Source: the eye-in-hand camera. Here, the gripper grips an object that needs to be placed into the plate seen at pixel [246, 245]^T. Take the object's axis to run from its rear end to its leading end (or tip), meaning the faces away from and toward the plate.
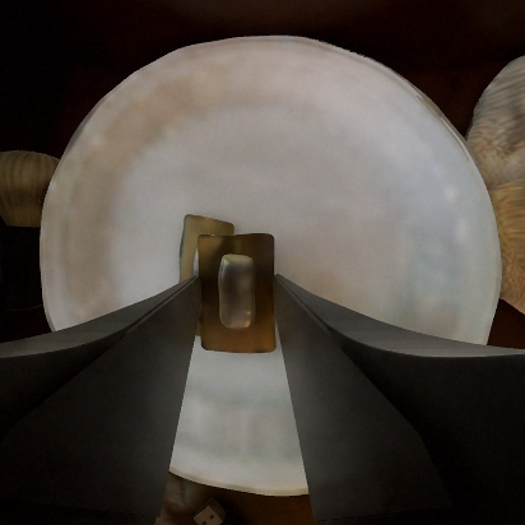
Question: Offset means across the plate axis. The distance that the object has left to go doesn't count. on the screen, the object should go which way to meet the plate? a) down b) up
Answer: b

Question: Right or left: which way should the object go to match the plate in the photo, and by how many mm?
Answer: Right, 3.6 mm

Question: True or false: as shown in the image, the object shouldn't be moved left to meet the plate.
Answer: True
